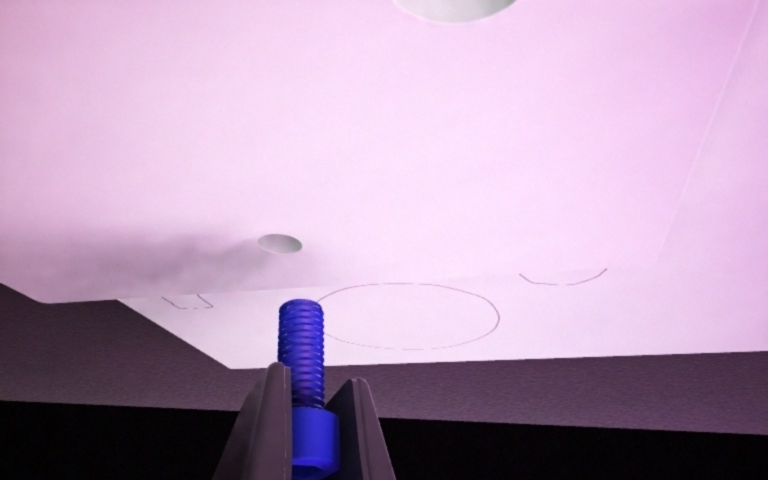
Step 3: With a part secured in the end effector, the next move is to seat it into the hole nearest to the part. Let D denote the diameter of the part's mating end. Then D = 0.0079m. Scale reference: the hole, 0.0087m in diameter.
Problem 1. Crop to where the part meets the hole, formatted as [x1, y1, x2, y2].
[160, 60, 580, 480]
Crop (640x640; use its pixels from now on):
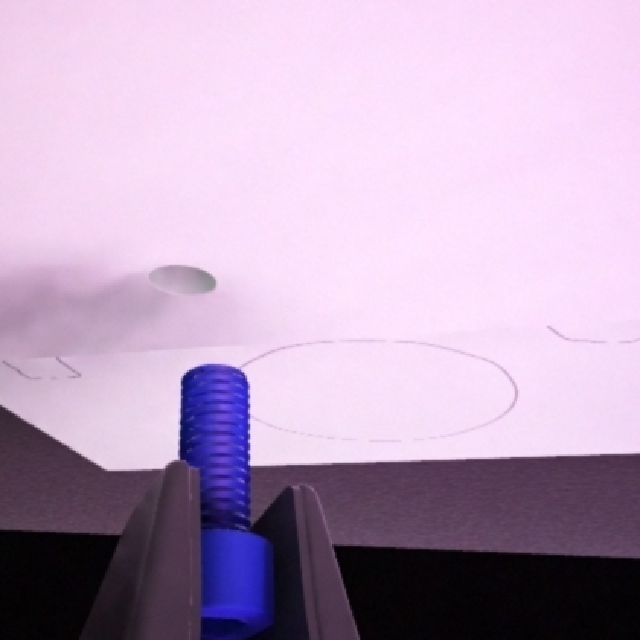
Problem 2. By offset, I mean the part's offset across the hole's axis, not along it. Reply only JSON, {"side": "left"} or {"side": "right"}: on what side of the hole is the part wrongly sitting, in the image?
{"side": "right"}
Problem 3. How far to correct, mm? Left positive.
5 mm
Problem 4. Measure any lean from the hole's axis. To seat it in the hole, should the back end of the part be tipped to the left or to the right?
left
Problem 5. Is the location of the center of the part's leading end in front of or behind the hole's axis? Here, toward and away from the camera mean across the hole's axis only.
in front
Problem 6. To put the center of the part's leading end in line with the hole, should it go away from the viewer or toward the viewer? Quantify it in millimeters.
away, 10 mm
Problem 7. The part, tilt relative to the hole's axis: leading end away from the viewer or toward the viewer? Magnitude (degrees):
away, 9°
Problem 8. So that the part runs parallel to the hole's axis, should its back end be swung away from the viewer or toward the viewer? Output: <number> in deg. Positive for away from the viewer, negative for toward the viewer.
+9
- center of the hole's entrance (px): [182, 281]
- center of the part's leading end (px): [215, 381]
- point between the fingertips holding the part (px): [226, 502]
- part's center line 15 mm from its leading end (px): [213, 503]
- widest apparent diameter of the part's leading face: 68 px
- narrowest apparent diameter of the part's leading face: 33 px
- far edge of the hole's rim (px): [181, 295]
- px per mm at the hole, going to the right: 7.6
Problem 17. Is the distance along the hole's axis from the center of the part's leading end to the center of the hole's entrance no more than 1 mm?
no
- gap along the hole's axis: 17 mm
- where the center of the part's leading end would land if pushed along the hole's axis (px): [228, 252]
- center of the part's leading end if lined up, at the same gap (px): [167, 404]
